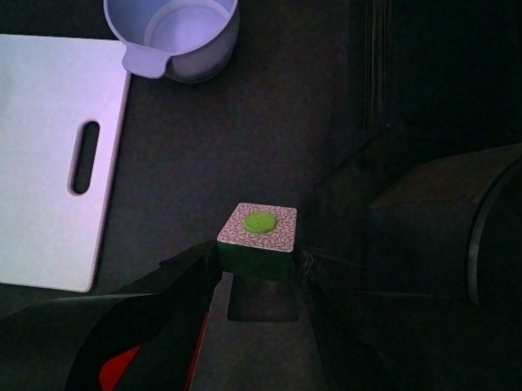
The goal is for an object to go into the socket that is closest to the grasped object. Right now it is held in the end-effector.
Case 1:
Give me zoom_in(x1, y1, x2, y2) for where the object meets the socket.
zoom_in(180, 190, 330, 340)
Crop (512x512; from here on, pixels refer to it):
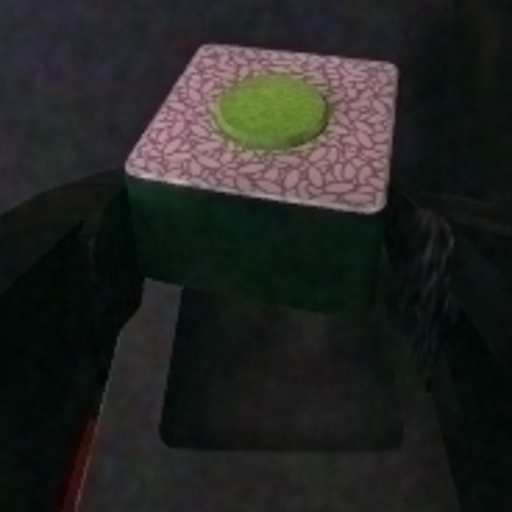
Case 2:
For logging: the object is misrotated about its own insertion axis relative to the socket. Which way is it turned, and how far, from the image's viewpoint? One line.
clockwise 11.4 degrees
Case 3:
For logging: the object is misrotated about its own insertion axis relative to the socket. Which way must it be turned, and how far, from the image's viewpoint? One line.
counterclockwise 11.4 degrees
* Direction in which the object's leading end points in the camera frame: [0.01, 0.89, 0.47]
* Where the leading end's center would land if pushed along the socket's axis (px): (279, 317)
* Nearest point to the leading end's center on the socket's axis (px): (279, 224)
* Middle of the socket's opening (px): (282, 332)
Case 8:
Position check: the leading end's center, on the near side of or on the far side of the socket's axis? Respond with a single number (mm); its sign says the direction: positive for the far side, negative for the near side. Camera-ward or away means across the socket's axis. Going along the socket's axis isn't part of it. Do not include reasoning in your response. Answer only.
3.3
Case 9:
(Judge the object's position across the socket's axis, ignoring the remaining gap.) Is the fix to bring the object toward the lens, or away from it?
Toward the lens, 3.3 mm.
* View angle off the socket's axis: 34.5°
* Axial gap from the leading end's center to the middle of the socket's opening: 28.8 mm
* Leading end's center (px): (276, 210)
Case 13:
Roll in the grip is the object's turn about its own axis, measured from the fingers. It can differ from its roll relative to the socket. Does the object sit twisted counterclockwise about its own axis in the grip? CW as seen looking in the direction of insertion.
No
